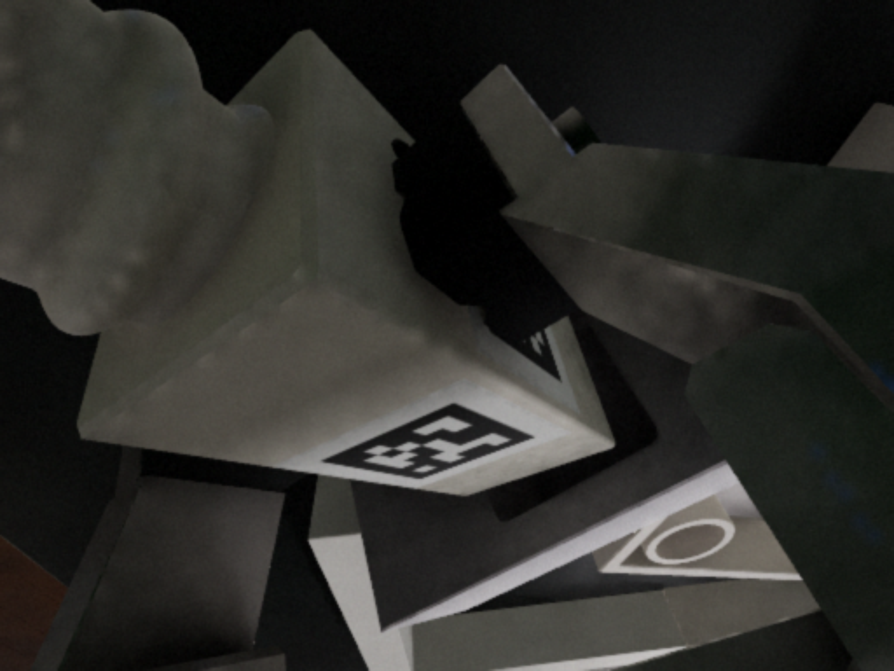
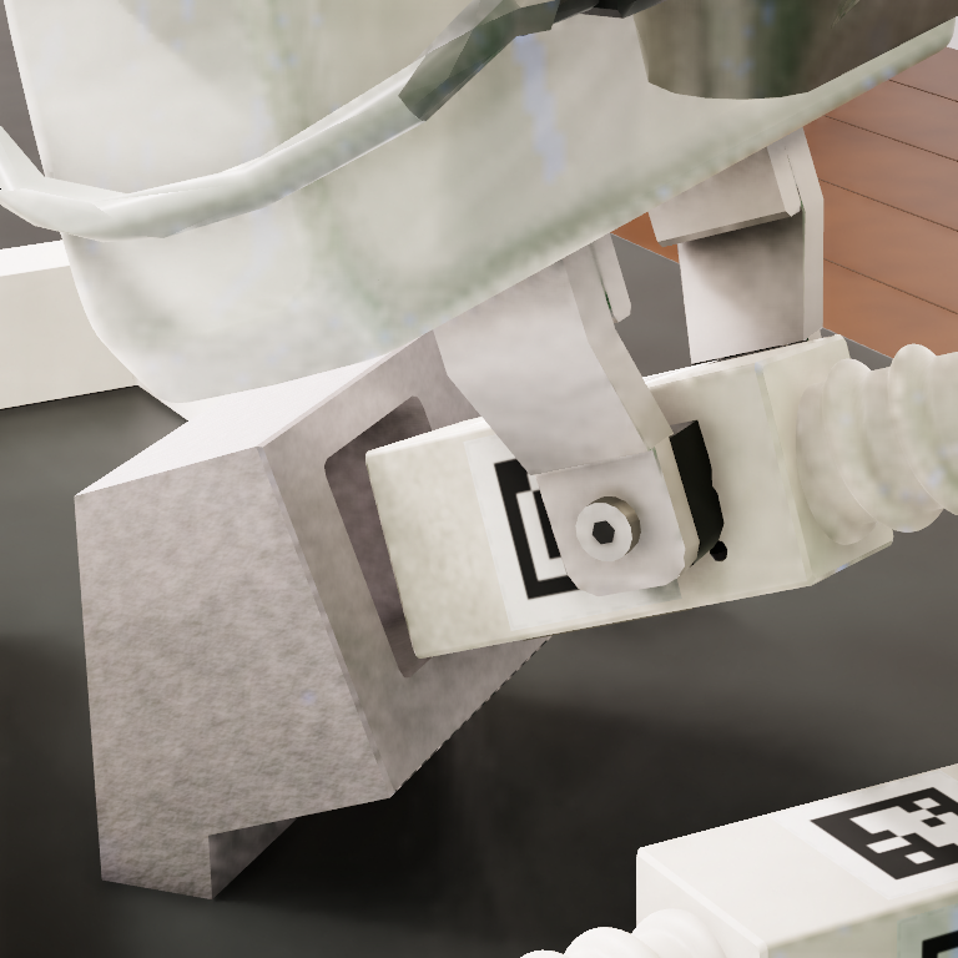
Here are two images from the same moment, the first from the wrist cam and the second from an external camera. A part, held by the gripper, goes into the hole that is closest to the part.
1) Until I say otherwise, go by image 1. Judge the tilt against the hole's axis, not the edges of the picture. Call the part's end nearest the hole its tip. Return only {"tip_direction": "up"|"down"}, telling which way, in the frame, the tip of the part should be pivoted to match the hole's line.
{"tip_direction": "up"}

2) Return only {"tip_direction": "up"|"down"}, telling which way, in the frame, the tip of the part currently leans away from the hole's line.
{"tip_direction": "down"}

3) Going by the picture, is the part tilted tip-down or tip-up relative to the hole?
tip-down

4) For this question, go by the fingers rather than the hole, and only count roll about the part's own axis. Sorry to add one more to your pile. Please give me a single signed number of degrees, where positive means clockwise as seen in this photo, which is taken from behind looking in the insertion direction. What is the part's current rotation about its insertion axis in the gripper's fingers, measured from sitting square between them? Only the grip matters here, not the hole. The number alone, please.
8

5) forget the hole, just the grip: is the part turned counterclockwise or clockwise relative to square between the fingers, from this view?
clockwise

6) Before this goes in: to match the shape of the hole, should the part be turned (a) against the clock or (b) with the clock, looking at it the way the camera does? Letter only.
a

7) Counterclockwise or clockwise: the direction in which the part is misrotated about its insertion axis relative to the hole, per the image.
clockwise

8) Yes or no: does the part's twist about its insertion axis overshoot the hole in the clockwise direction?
Yes

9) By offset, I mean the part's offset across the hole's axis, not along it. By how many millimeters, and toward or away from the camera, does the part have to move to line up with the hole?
2.7 mm toward the camera.

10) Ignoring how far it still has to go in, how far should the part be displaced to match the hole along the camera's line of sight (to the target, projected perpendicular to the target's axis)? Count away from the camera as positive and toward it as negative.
-2.7 mm

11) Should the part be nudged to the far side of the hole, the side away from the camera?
No
